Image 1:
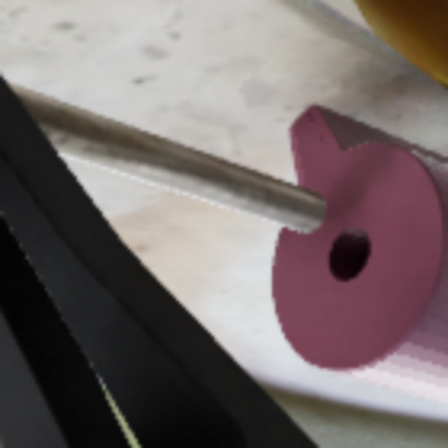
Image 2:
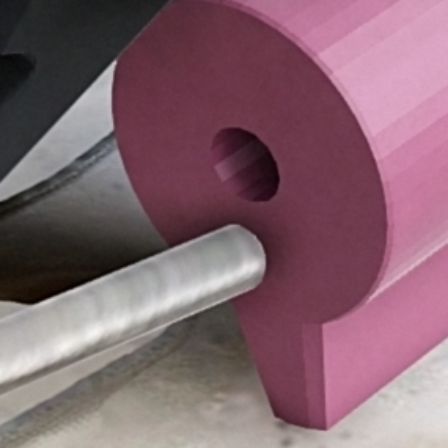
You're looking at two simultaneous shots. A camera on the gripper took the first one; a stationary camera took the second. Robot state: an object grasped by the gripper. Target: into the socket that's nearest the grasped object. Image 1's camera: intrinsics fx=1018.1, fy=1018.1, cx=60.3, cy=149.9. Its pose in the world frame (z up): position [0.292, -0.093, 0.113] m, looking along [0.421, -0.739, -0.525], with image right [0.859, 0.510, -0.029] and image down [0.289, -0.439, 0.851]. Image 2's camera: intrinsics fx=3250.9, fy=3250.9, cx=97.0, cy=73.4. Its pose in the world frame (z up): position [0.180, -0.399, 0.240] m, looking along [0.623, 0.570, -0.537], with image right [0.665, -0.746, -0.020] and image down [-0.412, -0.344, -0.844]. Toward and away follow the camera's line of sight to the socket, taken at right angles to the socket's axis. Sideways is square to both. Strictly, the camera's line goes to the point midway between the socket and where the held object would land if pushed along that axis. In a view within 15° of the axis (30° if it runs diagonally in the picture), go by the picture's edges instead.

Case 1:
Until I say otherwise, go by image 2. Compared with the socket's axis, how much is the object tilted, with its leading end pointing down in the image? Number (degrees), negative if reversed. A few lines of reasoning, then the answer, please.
Leading end at (250,252)
30 mm back along its center line: (41,336)
If it were straight, that would be at (71,378)
The difference has a component of 51.2 px up in the image
At about 9.35 px/mm, that's 51.2 / 9.35 = 5.5 mm
Its back end leans asin(5.5 / 30) = 11° that way, so its leading end points down in the image
Answer: 11
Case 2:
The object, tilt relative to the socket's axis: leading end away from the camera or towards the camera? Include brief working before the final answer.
If it were straight, the object would be seen about 51° from end-on
It's seen about 54° from end-on
Its back end leans 54 - 51 = 3° away from the camera, so its leading end points towards the camera
Answer: Towards
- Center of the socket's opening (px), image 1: (349,254)
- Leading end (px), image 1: (313,213)
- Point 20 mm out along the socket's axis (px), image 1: (259,224)
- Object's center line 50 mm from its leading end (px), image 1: (107,134)
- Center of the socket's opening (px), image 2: (245,164)
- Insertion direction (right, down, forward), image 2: [0.67, -0.41, 0.62]
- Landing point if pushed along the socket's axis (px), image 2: (269,239)
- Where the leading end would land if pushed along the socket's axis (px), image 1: (328,218)
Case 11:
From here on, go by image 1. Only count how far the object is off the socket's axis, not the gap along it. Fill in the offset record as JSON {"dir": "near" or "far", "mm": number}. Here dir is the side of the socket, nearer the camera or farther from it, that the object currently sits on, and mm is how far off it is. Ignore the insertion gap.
{"dir": "far", "mm": 8.0}
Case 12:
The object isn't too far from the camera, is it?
Yes, it is.
